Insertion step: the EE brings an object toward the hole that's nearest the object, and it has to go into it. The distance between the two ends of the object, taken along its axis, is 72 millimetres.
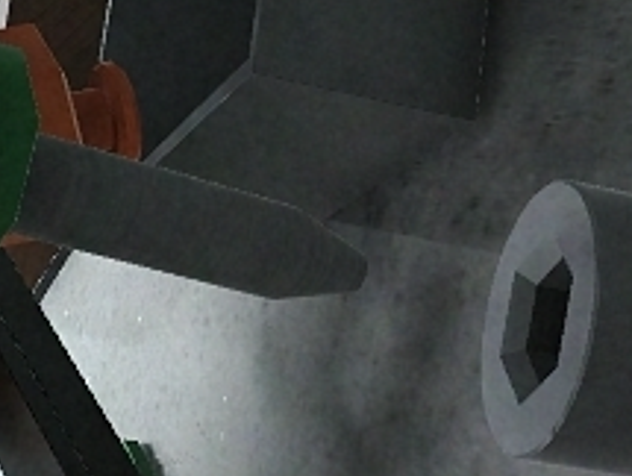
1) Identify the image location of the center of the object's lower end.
(357, 273)
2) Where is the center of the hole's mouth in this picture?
(535, 318)
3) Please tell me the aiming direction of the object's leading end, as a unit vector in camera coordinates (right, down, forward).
[0.76, 0.26, 0.60]
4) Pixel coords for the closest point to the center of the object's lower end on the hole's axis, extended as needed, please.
(348, 282)
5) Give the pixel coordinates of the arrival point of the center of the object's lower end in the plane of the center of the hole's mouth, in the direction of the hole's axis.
(545, 309)
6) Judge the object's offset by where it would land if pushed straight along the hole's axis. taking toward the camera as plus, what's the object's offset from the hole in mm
+2 mm
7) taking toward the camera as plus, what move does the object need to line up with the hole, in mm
-2 mm
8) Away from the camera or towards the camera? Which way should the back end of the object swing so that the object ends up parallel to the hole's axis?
away
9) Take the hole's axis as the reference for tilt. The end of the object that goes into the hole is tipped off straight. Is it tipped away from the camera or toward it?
away
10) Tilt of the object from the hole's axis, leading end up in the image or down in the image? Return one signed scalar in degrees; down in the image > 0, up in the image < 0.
3.6
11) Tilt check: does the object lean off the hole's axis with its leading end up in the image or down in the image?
down
